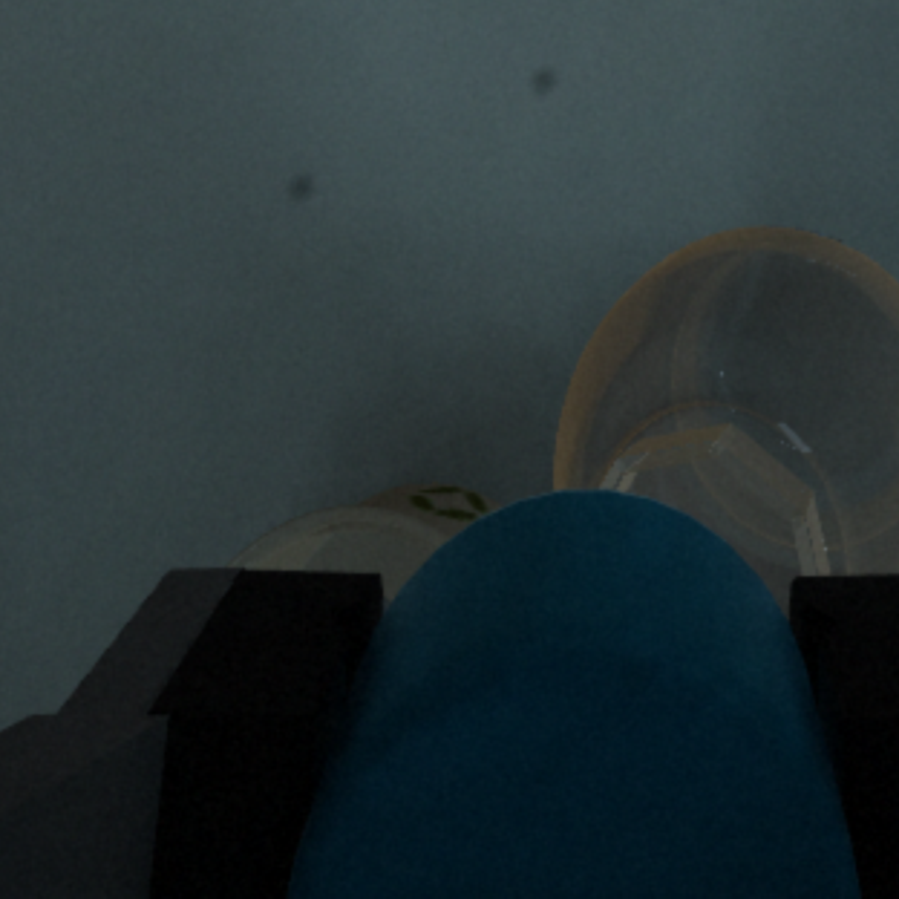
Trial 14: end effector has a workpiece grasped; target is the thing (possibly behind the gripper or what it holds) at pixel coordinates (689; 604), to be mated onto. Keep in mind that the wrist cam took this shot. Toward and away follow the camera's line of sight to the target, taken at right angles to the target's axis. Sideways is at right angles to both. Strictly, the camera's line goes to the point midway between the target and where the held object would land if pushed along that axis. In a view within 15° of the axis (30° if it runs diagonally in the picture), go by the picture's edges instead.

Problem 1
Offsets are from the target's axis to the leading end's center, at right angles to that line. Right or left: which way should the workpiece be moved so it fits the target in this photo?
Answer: right

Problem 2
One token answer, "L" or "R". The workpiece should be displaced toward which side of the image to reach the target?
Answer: R

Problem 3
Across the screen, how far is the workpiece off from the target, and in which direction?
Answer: 2 mm to the left

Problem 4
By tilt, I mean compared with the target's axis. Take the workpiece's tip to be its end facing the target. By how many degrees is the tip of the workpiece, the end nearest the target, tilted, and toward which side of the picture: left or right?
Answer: 22° to the left

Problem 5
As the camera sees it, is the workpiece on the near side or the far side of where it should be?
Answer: the far side

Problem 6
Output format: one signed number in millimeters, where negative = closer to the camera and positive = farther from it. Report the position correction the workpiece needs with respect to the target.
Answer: -2

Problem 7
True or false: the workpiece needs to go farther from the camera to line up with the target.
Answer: False

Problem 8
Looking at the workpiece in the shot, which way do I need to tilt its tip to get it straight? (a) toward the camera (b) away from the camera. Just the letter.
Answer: b
